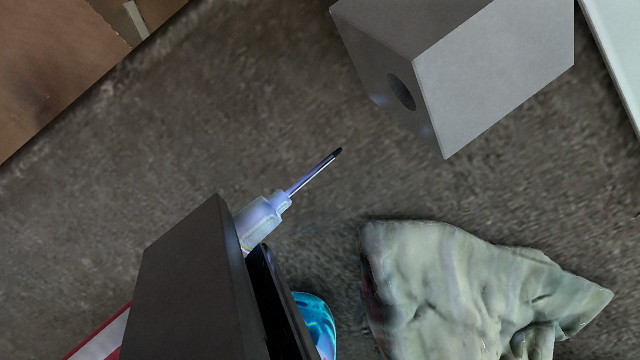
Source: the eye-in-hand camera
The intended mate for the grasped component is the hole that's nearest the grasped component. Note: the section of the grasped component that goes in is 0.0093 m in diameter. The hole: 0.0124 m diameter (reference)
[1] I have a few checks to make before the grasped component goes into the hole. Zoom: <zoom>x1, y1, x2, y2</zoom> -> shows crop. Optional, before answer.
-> <zoom>200, 0, 510, 310</zoom>
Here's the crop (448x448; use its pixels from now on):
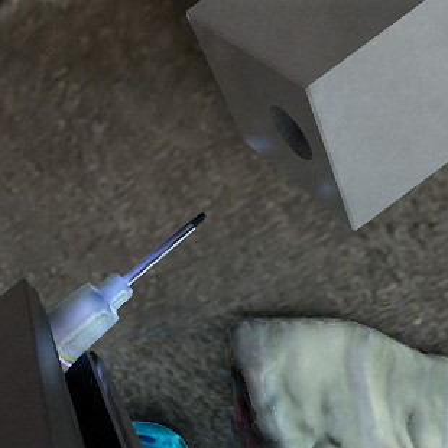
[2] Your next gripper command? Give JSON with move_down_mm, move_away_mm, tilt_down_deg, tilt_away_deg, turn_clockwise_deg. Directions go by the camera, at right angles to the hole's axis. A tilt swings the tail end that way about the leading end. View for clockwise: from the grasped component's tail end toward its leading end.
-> {"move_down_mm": -2.6, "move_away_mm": 2.1, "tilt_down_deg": -4, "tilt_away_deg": 4, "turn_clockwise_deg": 0}
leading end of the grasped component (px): (205, 214)
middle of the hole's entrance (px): (290, 133)
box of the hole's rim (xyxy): [270, 105, 312, 160]
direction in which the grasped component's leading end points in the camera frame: [0.76, -0.65, 0.09]
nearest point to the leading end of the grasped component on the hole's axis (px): (195, 203)
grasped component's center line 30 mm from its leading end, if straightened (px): (71, 312)
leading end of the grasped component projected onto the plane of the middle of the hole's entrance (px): (301, 142)
